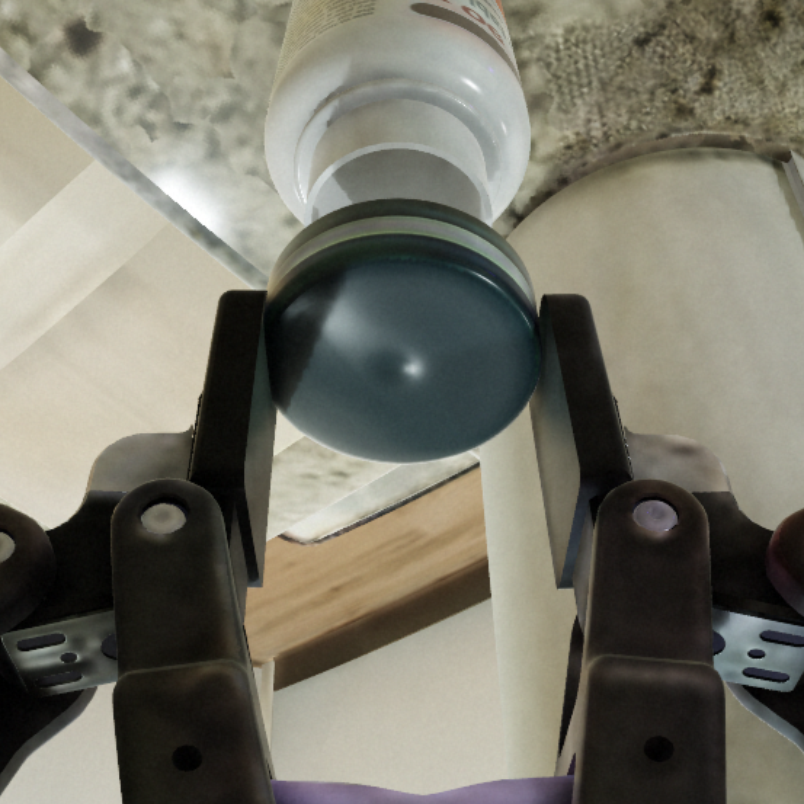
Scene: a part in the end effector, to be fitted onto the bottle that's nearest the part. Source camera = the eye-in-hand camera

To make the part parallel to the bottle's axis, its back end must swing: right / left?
right

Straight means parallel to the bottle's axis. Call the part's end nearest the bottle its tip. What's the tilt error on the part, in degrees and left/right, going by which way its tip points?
2° right

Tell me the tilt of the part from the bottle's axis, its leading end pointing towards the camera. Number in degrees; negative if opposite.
-4
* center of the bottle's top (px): (398, 222)
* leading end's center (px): (400, 311)
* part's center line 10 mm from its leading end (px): (399, 354)
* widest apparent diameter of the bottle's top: 189 px
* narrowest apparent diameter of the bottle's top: 152 px
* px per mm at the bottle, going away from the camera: 4.8
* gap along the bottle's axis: 22 mm
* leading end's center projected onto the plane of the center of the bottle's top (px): (398, 223)
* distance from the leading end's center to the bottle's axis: 0 mm
